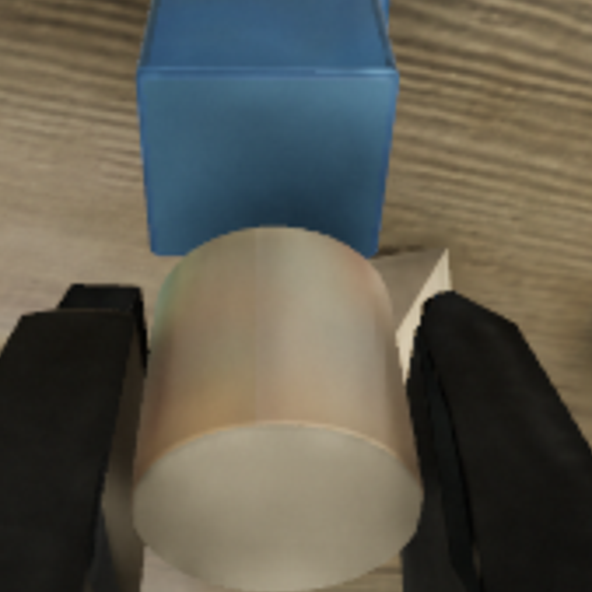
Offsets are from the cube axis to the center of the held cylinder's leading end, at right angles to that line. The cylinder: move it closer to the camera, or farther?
Closer
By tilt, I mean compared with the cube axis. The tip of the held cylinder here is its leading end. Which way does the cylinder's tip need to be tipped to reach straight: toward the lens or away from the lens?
Toward the lens, by 6°.
